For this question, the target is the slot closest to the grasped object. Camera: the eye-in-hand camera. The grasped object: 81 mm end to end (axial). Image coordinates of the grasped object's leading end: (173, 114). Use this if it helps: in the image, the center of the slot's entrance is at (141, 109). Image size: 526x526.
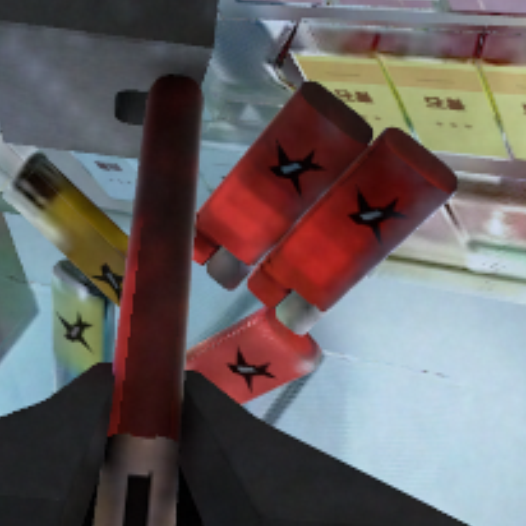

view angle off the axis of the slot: 74°
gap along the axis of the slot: 5.1 mm
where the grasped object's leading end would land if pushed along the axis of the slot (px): (176, 87)
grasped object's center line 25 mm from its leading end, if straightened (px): (156, 254)
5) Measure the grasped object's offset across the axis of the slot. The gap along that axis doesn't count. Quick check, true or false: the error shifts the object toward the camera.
True
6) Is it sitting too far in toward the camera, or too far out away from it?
Too far in toward the camera
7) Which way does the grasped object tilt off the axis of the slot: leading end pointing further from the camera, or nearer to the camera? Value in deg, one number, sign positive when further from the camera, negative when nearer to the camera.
25
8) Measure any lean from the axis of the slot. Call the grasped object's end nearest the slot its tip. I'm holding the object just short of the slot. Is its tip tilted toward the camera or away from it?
Away from the camera.
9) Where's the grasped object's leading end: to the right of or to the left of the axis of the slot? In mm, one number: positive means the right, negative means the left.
6.1
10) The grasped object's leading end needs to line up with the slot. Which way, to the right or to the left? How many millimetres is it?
6.1 mm left
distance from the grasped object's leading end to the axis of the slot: 17.5 mm
